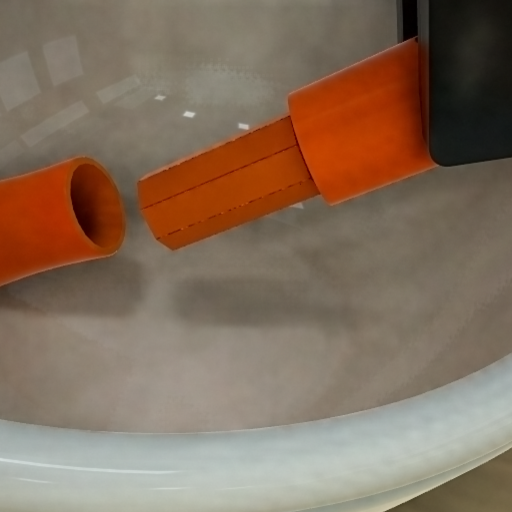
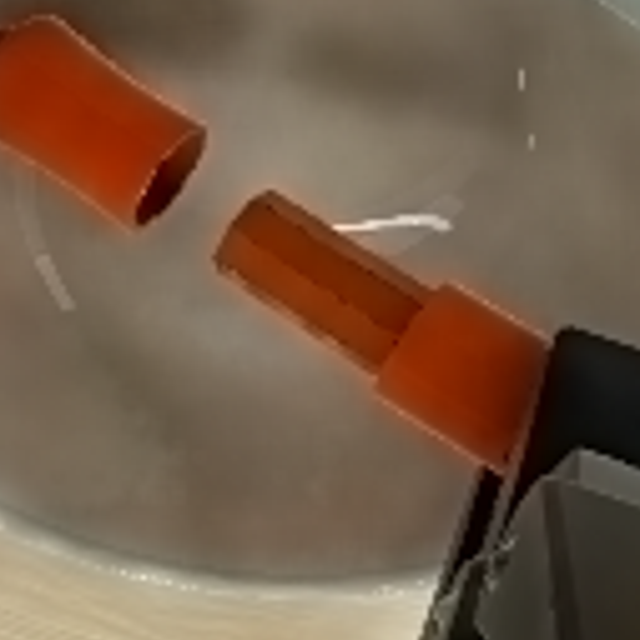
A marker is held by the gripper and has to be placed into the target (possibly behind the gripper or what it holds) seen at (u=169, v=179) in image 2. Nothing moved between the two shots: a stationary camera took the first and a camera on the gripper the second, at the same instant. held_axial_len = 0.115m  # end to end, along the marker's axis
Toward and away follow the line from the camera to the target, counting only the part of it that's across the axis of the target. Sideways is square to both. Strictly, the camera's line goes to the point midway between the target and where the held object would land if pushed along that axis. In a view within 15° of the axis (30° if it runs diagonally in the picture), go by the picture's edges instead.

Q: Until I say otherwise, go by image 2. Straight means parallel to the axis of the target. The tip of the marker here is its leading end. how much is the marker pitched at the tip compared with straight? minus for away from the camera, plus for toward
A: -7°
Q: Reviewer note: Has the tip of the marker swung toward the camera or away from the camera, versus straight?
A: The tip has swung 7° away from the camera.
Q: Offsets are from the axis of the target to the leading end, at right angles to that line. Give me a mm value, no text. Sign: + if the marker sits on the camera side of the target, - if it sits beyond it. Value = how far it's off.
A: -3.8
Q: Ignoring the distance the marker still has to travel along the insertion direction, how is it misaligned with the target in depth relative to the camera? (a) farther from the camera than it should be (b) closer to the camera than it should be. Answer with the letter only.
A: a
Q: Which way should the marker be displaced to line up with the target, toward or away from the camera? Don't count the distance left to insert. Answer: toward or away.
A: toward
